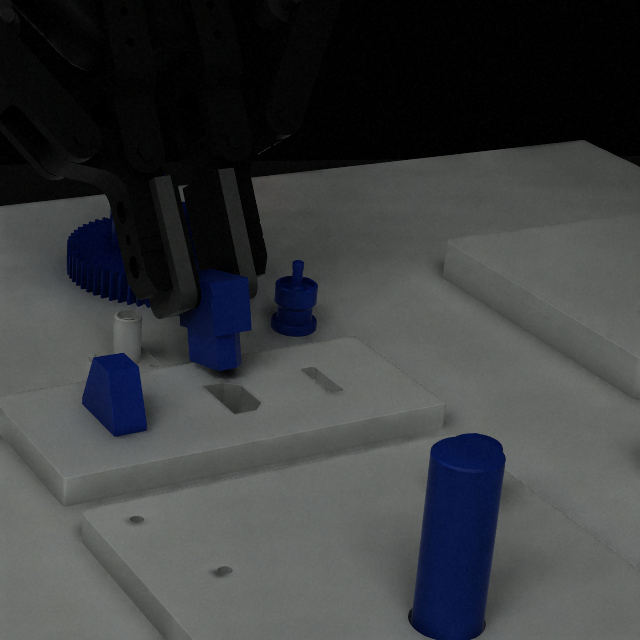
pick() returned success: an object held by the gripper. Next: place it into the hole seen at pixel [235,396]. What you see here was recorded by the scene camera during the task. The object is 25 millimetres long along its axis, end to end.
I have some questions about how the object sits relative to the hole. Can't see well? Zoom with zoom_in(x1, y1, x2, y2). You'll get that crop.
zoom_in(100, 260, 330, 490)
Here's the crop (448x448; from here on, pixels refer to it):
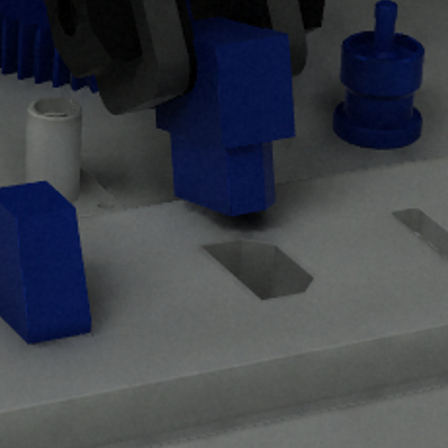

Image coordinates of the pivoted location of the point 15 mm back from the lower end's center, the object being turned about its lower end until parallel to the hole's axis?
(235, 106)

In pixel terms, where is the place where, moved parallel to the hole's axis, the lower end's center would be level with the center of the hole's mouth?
(229, 217)

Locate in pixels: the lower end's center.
(229, 200)

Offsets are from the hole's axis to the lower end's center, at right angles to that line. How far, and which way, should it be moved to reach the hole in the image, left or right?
5 mm right

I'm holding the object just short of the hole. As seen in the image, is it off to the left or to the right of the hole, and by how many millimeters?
To the left, 5 mm

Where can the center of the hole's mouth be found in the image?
(262, 266)

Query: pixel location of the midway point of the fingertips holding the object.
(196, 43)

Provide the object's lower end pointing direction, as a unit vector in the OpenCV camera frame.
[0.06, 0.98, 0.20]

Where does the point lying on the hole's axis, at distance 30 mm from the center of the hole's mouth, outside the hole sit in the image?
(275, 72)

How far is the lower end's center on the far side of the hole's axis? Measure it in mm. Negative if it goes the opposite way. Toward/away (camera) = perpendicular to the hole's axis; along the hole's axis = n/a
16

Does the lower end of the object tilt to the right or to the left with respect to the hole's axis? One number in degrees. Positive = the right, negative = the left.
7

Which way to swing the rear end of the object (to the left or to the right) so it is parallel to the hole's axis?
Right

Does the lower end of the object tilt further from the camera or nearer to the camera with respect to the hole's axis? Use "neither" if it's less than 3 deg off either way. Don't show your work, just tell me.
Nearer

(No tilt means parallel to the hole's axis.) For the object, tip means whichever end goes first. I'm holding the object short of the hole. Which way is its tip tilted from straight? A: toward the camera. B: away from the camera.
A

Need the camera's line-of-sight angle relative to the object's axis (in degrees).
77

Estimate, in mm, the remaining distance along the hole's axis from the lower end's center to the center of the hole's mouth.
3 mm
